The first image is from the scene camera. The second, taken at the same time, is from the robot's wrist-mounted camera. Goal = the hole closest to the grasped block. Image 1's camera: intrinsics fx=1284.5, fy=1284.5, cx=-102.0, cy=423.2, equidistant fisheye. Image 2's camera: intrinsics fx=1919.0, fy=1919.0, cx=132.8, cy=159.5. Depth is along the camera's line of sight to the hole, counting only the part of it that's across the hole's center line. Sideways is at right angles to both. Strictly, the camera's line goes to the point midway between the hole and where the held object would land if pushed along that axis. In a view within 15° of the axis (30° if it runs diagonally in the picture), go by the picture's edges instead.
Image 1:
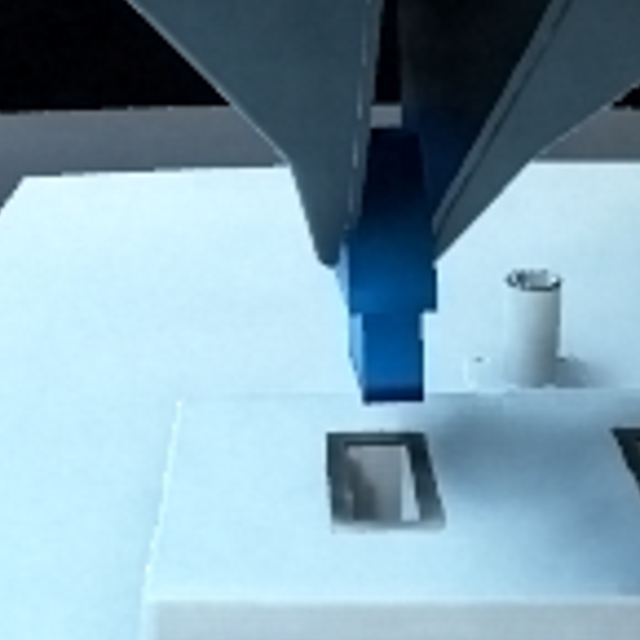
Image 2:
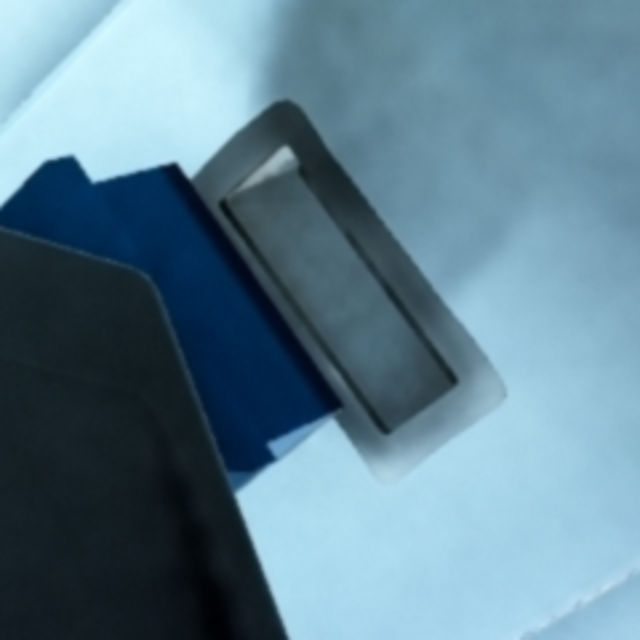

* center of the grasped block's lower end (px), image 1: (384, 376)
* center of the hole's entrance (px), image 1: (381, 477)
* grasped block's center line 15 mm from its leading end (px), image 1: (380, 241)
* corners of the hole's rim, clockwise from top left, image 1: (345, 440), (407, 439), (421, 519), (351, 519)
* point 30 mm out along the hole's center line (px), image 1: (383, 215)
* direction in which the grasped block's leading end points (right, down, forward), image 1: [0.13, 0.94, 0.31]
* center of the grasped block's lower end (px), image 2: (228, 309)
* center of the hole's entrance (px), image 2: (334, 290)
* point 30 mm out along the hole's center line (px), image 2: (62, 438)
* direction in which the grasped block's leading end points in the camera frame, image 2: [0.63, -0.15, 0.76]
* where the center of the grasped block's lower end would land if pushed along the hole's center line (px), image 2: (318, 262)
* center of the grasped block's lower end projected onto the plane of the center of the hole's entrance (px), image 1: (381, 468)
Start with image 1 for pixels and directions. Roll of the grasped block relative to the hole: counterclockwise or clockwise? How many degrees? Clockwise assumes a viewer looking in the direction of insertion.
2 deg counterclockwise
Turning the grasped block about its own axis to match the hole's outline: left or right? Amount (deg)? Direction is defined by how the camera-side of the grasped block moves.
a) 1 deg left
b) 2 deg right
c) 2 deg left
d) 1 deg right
c
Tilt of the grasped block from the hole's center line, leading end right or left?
right
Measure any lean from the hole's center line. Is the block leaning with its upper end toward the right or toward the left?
Its upper end is leaning toward the left.
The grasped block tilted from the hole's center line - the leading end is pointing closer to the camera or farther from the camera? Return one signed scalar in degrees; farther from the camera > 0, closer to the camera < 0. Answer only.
-5
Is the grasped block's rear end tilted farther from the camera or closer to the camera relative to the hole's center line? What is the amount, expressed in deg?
5 deg farther
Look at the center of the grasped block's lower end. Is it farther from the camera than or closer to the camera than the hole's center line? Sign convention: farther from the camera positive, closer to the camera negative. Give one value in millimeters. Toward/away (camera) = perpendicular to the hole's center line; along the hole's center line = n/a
2.1
